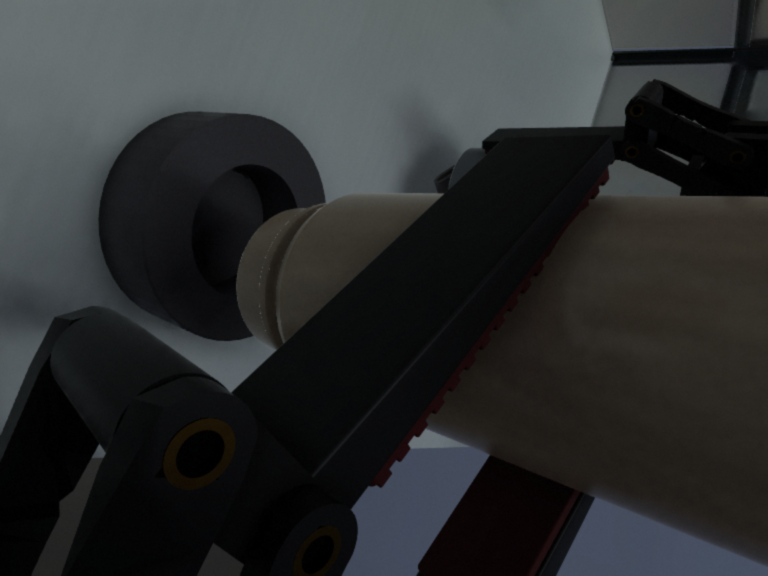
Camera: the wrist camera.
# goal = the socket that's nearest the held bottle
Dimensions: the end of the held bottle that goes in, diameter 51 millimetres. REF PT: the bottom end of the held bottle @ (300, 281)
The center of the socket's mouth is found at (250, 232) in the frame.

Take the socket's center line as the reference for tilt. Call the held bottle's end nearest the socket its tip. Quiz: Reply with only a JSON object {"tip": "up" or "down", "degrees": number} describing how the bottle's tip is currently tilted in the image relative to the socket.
{"tip": "down", "degrees": 4}
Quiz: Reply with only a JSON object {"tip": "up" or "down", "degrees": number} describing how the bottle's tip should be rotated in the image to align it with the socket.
{"tip": "up", "degrees": 4}
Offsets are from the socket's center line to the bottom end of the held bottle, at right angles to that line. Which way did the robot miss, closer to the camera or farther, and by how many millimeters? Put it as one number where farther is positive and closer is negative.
-15.5 mm
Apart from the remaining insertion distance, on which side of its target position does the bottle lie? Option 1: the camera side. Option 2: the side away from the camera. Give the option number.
1
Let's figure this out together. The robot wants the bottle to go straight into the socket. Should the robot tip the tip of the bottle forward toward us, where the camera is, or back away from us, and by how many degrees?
Forward toward us, 9 degrees.
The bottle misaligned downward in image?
Yes
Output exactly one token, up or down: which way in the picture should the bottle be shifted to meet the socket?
up
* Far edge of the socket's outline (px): (296, 246)
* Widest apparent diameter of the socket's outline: 135 px
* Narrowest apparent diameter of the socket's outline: 105 px
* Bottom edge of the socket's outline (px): (233, 297)
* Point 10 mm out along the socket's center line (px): (267, 237)
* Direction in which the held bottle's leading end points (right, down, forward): [-0.73, -0.13, 0.68]
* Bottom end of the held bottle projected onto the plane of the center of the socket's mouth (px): (211, 254)
